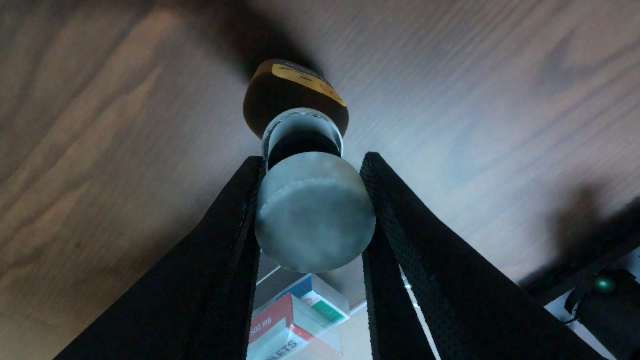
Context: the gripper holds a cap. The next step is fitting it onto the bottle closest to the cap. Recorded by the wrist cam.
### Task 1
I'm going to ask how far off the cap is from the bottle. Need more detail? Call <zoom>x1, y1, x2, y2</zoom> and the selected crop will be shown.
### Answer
<zoom>200, 90, 400, 290</zoom>
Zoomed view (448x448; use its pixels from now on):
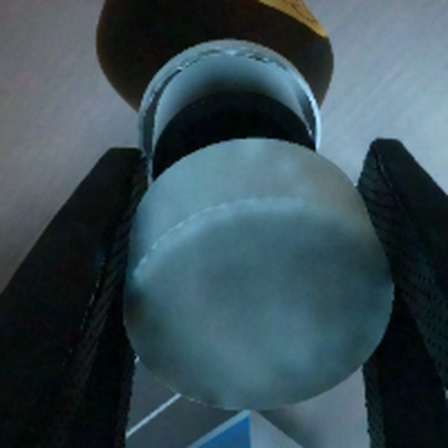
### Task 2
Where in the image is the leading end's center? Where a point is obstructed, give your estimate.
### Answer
(251, 247)
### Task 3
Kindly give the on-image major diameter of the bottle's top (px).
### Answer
167 px
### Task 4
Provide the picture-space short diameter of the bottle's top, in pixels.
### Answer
149 px
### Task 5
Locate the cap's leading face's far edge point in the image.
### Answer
(266, 338)
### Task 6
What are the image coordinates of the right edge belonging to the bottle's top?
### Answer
(319, 158)
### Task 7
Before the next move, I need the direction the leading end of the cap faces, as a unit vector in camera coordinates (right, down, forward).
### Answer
[-0.10, -0.49, 0.87]
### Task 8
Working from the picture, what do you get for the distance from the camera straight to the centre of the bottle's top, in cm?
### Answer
9.9 cm
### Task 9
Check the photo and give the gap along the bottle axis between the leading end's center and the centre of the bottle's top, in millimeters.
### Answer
17 mm
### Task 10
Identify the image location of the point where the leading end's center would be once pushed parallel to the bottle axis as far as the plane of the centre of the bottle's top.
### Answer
(241, 185)
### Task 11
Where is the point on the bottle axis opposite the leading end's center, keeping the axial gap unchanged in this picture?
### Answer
(245, 232)
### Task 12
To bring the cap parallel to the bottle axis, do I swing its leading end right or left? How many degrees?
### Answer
left, 1°
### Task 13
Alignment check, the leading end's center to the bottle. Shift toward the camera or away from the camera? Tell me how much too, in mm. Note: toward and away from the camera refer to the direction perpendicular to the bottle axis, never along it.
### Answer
toward, 2 mm
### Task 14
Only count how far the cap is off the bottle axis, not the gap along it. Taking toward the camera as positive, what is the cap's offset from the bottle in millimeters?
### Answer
-2 mm
